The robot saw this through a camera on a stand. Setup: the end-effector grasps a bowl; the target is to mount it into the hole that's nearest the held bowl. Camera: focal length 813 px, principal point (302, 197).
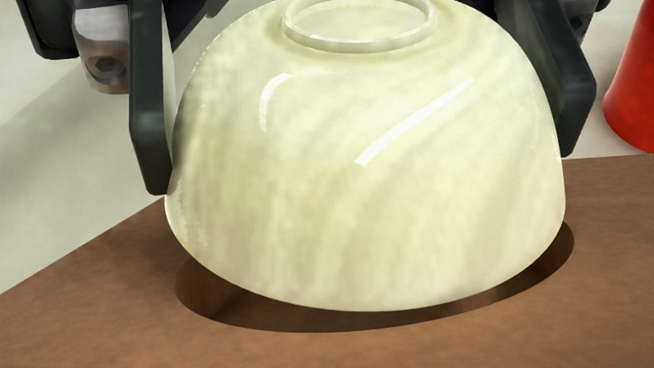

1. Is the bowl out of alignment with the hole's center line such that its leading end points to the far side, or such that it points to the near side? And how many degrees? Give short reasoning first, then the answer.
If it were straight, the bowl would be seen about 76° from end-on
It's seen about 56° from end-on
Its rear end leans 76 - 56 = 20° to the near side, so its leading end points to the far side
Final answer: far side, 20 deg

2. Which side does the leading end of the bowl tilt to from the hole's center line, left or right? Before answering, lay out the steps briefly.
Leading end at (360, 183)
30 mm back along its center line: (359, 51)
If it were straight, that would be at (341, 40)
The difference has a component of 15.7 px right
At about 5.15 px/mm, that's 15.7 / 5.15 = 3.0 mm
Its rear end leans asin(3.0 / 30) = 6° that way, so its leading end points left
Final answer: left

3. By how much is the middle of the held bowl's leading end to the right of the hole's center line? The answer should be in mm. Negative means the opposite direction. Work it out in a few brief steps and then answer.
Leading end at (360, 183), hole at (367, 249)
Gap along the axis ≈ 14.7 mm
Pushed straight in, it lands at (369, 249)
Its miss has a component of 2.0 px right
Scale that way ≈ 4.67 px/mm
Offset = 2.0 / 4.67 = 0.4 mm
Final answer: 0.4
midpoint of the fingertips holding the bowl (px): (374, 183)
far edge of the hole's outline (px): (361, 197)
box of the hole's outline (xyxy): [173, 193, 574, 332]
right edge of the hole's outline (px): (566, 223)
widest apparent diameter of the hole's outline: 403 px
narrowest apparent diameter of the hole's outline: 131 px
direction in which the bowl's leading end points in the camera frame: [0.05, 0.82, 0.56]
